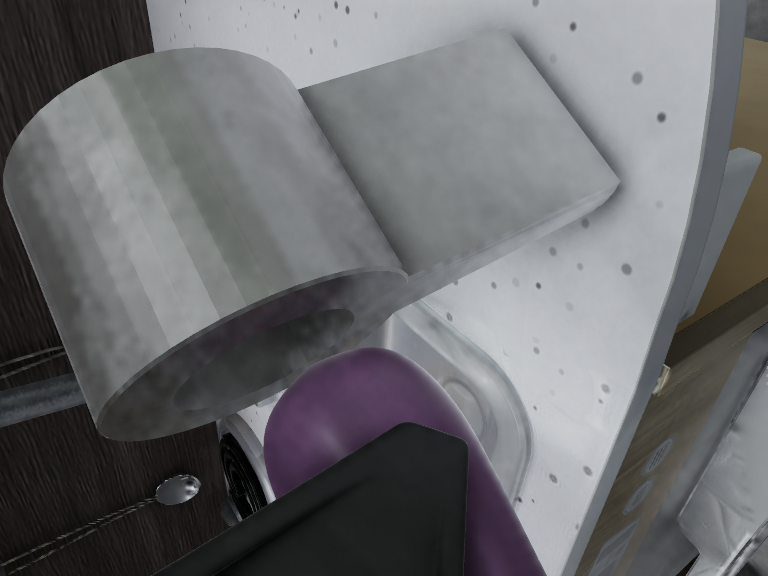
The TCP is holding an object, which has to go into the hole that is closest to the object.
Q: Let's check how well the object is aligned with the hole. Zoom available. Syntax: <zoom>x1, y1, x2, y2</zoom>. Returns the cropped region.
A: <zoom>130, 116, 590, 576</zoom>
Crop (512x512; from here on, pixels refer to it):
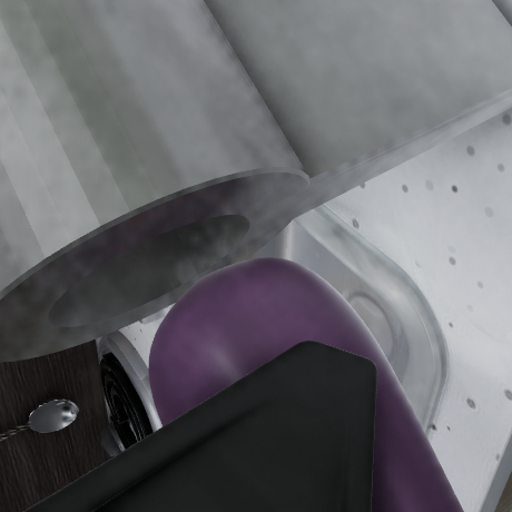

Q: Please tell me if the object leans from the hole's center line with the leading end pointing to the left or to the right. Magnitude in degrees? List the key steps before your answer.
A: Leading end at [203, 276]
10 mm back along its center line: [233, 323]
If it were straight, that would be at [229, 325]
The difference has a component of 4.7 px to the right
At about 5.79 px/mm, that's 4.7 / 5.79 = 0.8 mm
Its rear end leans asin(0.8 / 10) = 5° that way, so its leading end points to the left
So: 5° left

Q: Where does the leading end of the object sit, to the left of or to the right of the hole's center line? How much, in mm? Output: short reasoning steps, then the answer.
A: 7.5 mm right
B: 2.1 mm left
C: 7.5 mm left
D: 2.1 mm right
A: Leading end at [203, 276], hole at [154, 272]
Gap along the axis ≈ 5.4 mm
Pushed straight in, it lands at [189, 250]
Its miss has a component of 41.9 px to the right
Scale that way ≈ 5.61 px/mm
Offset = 41.9 / 5.61 = 7.5 mm
So: A

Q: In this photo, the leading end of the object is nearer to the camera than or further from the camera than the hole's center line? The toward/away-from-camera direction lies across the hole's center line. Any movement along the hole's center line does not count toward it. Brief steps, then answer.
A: Leading end at [203, 276], hole at [154, 272]
Gap along the axis ≈ 5.4 mm
Pushed straight in, it lands at [189, 250]
Its miss has a component of 4.1 px nearer to the camera
Scale that way ≈ 1.41 px/mm
Offset = 4.1 / 1.41 = 2.9 mm
So: nearer

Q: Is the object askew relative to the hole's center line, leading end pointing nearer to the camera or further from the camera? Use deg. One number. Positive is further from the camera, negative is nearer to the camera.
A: -2

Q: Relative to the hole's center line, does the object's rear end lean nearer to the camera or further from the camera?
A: further
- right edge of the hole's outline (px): [249, 223]
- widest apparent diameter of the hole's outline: 224 px
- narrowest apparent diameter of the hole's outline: 56 px
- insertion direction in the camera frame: [-0.48, -0.83, 0.27]
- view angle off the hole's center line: 75°
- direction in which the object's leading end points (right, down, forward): [-0.55, -0.80, 0.23]
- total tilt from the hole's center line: 5°
